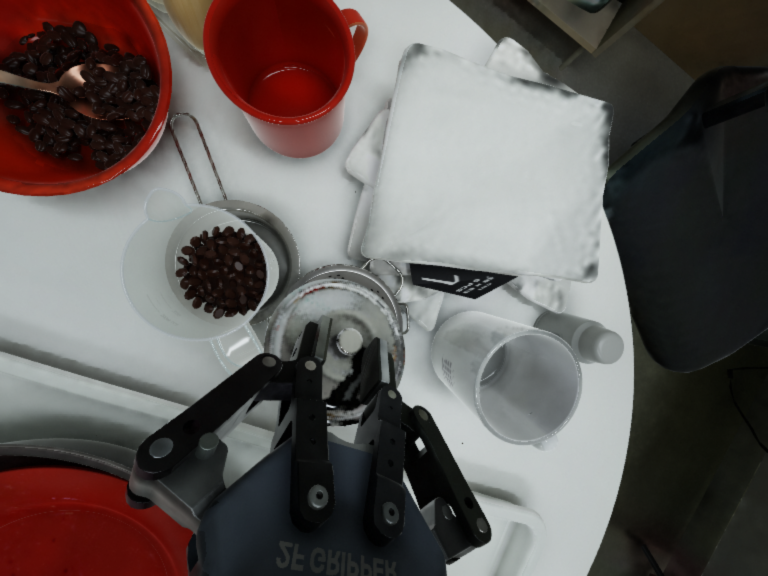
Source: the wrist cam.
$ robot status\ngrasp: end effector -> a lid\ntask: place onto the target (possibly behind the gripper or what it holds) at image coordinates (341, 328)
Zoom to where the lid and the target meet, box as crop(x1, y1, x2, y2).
crop(250, 210, 530, 490)
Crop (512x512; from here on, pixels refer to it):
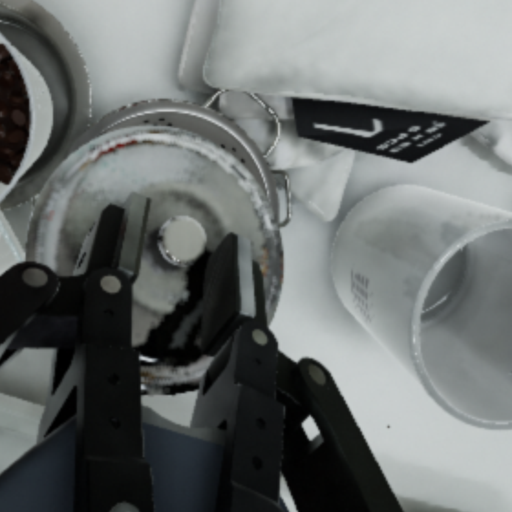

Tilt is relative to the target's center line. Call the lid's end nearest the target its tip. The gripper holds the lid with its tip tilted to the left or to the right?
The tip is tilted to the left.

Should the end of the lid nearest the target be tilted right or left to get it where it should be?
right

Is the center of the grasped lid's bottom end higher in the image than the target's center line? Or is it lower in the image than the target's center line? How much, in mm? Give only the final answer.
4.6 mm lower

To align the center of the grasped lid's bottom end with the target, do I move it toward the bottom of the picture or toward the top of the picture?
Up

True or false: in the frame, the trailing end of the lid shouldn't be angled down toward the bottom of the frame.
False
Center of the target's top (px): (167, 215)
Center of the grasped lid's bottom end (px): (166, 250)
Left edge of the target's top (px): (45, 219)
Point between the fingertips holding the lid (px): (180, 232)
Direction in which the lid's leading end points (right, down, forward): [-0.44, 0.35, 0.82]

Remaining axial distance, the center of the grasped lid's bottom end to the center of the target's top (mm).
Unclear from nearly end-on: roughly 21 to 47 mm. A look from the side would help.
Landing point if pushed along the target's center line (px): (164, 226)
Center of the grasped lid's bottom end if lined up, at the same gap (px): (169, 237)
